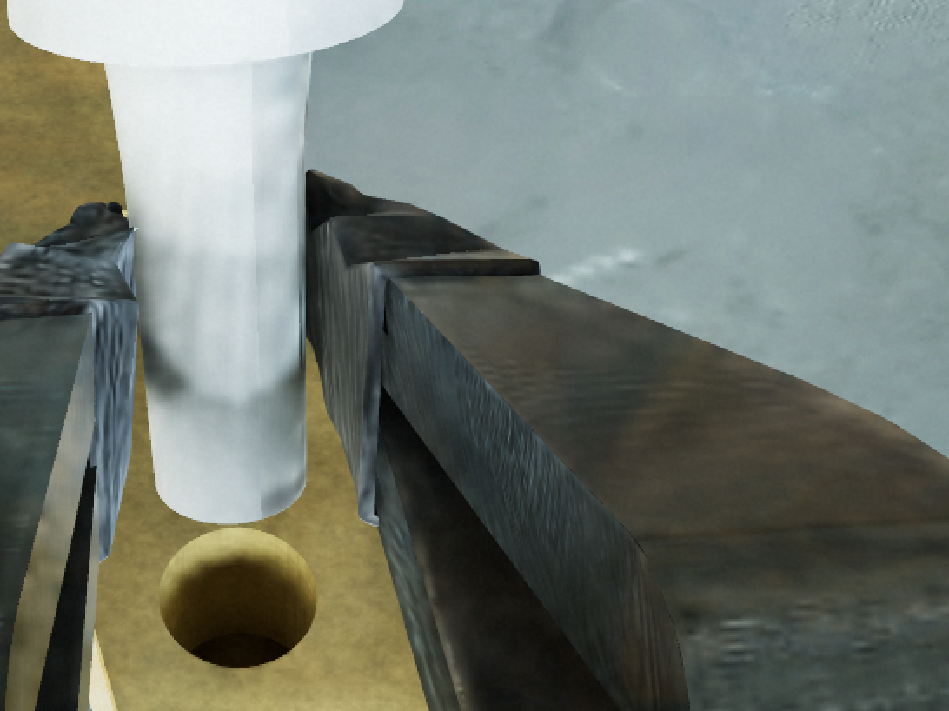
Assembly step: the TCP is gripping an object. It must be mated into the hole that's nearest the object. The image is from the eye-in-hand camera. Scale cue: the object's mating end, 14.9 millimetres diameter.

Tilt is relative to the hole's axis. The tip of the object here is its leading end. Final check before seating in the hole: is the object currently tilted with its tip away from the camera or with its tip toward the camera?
It is tilted with its tip 21° toward the camera.
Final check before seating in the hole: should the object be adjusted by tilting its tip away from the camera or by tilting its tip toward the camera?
It should be adjusted by tilting its tip 21° away from the camera.
